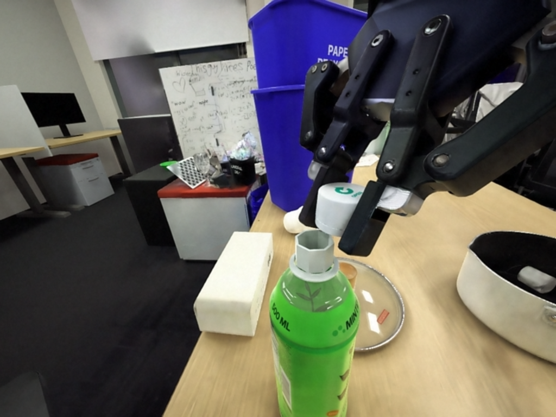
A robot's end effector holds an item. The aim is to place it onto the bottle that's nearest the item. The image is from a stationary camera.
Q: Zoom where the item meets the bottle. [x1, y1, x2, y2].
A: [260, 130, 430, 300]
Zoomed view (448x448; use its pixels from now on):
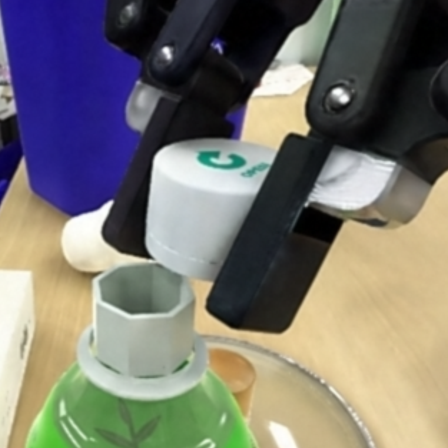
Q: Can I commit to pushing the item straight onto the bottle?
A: Not yet. Tilt the item's back end 3° left, pivoting on its leading end. Shift the item 1.5 cm left. Then slide it straight on.
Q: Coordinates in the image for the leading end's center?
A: [213, 247]
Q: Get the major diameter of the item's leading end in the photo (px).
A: 141 px
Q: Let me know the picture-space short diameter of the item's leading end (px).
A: 66 px
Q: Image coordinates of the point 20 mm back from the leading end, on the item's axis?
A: [225, 163]
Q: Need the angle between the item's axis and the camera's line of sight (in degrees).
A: 61°
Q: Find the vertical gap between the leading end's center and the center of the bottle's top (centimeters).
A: 1.2 cm
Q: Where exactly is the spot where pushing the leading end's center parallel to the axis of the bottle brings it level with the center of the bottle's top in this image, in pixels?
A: [209, 292]
